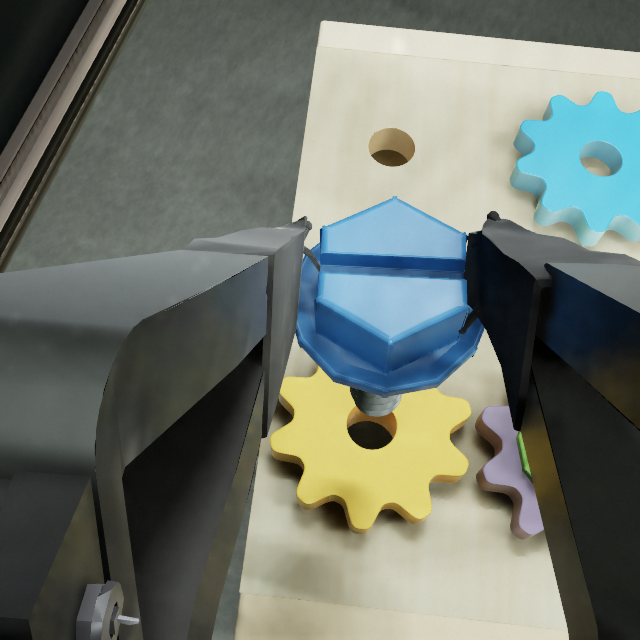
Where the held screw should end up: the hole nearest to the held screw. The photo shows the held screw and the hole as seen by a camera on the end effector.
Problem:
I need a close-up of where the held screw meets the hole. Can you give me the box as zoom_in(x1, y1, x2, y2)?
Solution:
zoom_in(250, 280, 460, 490)
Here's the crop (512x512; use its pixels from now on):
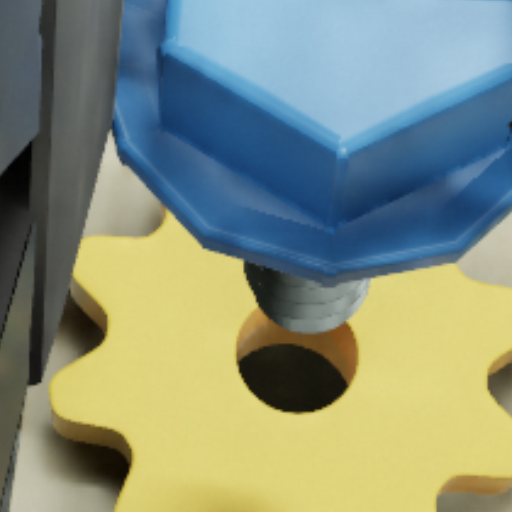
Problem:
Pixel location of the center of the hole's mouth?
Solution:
(296, 352)
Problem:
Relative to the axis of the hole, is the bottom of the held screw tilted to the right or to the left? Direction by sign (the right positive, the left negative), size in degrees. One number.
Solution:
3
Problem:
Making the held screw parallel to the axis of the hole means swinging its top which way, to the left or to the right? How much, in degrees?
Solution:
right, 3°
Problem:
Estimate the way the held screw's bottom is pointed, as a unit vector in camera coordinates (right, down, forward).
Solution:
[0.02, 0.43, 0.90]
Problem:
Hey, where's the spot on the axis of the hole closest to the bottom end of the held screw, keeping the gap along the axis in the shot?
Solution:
(328, 250)
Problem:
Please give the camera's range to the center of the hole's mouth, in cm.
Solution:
20.8 cm
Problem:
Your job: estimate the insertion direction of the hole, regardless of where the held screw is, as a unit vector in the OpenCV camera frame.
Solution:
[-0.02, 0.40, 0.92]
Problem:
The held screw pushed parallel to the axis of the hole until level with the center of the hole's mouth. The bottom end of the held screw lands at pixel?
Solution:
(280, 379)
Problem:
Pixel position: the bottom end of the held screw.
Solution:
(309, 281)
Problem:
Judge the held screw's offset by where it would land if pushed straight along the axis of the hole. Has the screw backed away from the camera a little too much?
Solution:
No
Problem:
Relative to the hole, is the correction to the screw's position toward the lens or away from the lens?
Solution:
Away from the lens
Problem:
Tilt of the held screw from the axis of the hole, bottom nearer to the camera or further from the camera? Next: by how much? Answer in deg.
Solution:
nearer, 1°
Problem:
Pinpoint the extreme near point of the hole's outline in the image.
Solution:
(279, 410)
